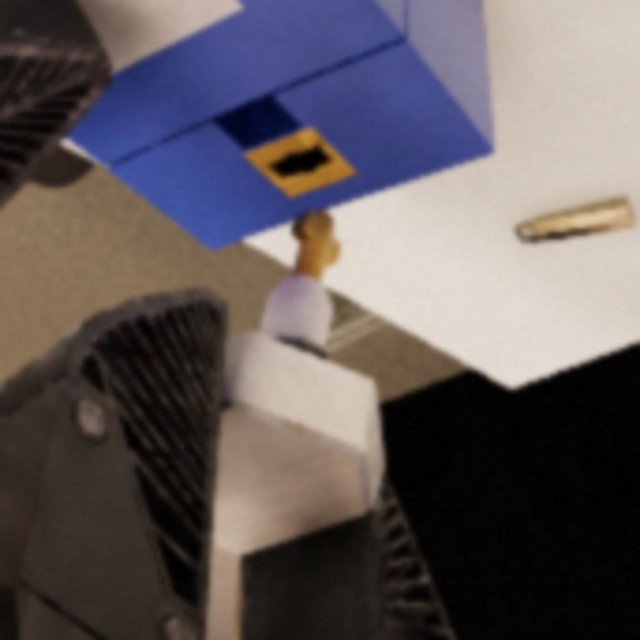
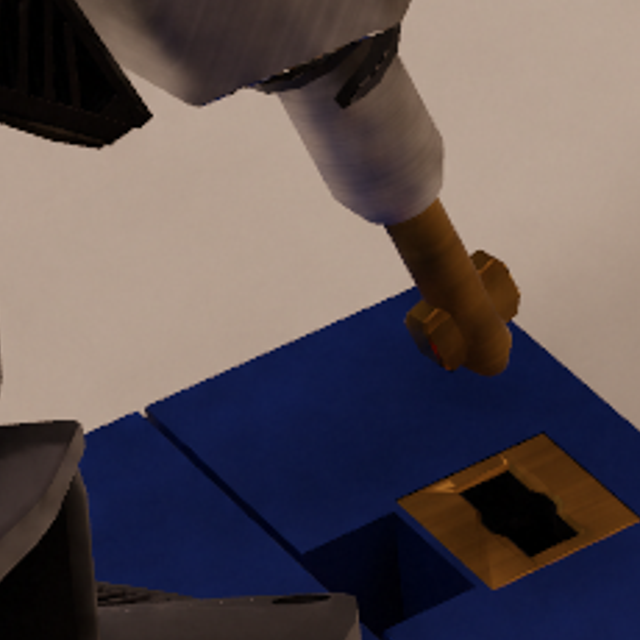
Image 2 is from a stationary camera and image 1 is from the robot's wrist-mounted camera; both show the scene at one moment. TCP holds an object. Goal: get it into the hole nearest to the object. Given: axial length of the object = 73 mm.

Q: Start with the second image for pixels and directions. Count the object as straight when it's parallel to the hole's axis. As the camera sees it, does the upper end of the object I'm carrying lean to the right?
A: No
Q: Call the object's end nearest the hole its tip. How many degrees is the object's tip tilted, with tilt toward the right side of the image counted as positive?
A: 18°
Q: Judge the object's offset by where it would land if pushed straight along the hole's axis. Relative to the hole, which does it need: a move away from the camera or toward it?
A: toward
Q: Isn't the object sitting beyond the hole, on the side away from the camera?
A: Yes
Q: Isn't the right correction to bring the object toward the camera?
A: Yes
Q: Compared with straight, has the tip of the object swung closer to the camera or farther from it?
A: farther
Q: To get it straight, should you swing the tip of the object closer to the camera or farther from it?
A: closer
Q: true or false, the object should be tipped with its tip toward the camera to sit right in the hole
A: true
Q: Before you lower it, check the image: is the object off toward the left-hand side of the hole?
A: Yes
